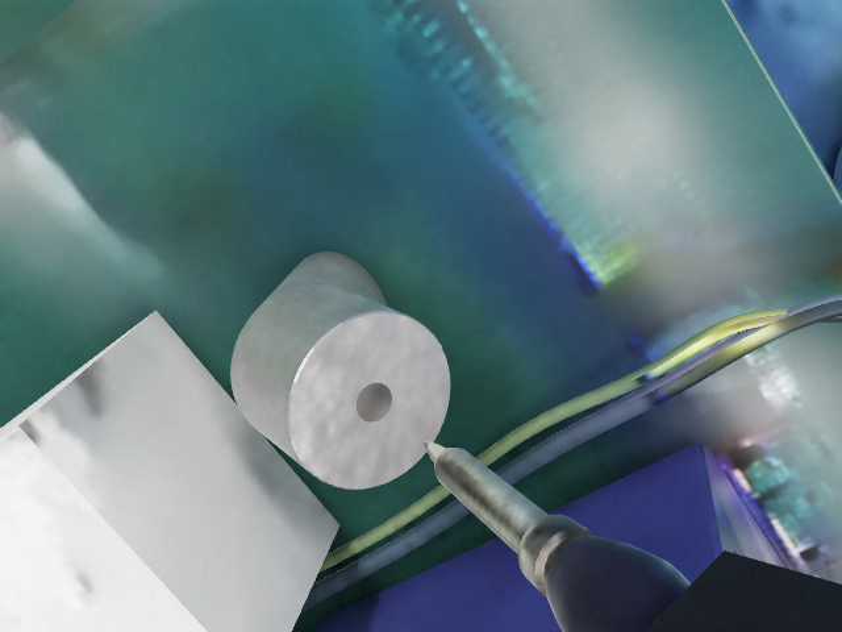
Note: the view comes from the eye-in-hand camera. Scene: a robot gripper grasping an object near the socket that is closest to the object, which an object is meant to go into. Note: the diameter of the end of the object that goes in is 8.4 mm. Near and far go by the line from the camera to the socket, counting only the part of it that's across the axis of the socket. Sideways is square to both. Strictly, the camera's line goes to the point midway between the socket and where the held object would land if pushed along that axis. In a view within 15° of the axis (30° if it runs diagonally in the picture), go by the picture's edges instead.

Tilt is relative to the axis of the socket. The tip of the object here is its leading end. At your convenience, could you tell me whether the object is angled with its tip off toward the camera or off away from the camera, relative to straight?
Away

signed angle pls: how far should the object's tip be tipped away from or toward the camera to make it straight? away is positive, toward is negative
-11°

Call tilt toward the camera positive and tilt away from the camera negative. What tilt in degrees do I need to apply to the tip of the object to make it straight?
+11°

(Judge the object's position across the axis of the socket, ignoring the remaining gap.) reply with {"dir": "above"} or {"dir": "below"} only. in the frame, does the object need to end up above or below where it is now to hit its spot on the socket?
{"dir": "above"}
